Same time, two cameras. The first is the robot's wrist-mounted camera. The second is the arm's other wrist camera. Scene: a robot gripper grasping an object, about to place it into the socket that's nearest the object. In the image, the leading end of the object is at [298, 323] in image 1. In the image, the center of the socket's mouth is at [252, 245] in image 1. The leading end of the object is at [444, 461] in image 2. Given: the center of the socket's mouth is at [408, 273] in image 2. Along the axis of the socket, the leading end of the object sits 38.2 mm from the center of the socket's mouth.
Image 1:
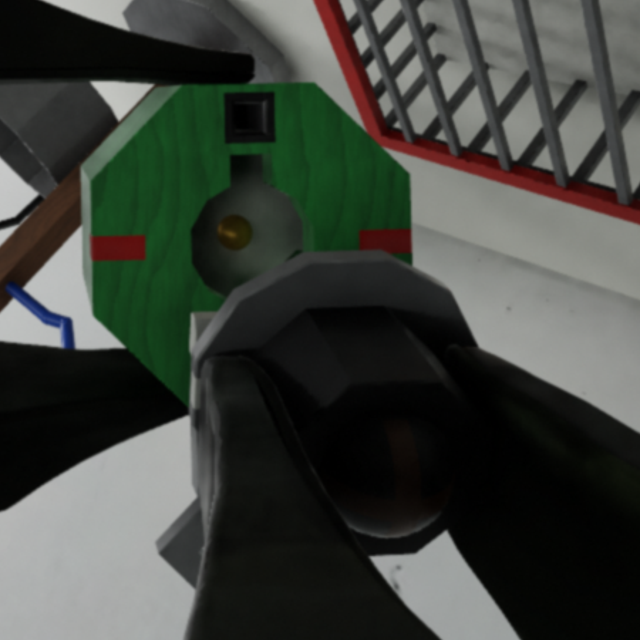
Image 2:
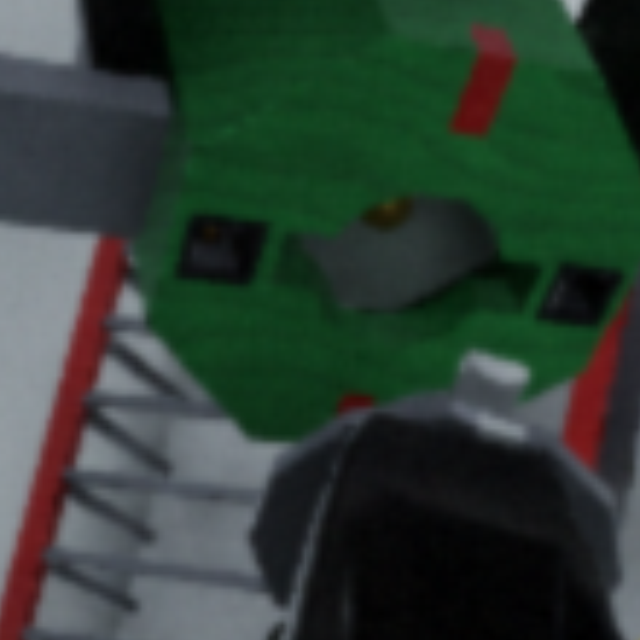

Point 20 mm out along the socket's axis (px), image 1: [280, 264]
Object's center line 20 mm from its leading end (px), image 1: [347, 407]
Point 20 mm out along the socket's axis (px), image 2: [443, 375]
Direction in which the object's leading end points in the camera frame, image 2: [0.10, -0.74, 0.66]
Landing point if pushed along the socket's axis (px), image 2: [375, 252]
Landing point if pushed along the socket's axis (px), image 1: [239, 273]

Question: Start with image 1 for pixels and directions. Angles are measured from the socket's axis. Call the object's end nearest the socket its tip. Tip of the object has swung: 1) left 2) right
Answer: 1

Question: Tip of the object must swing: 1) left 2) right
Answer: 2

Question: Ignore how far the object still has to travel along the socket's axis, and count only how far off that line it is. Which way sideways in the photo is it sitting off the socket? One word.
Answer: left

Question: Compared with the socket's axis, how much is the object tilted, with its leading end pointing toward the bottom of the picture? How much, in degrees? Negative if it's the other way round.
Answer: -18

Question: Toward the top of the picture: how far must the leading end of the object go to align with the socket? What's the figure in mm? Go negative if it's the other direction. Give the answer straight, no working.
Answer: 5.7

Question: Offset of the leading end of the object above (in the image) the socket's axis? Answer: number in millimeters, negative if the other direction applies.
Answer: -5.7

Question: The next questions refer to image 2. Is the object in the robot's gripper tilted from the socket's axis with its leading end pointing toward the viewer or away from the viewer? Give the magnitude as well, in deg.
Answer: 9° away

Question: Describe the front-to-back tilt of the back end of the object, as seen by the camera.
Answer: Leaning toward the camera
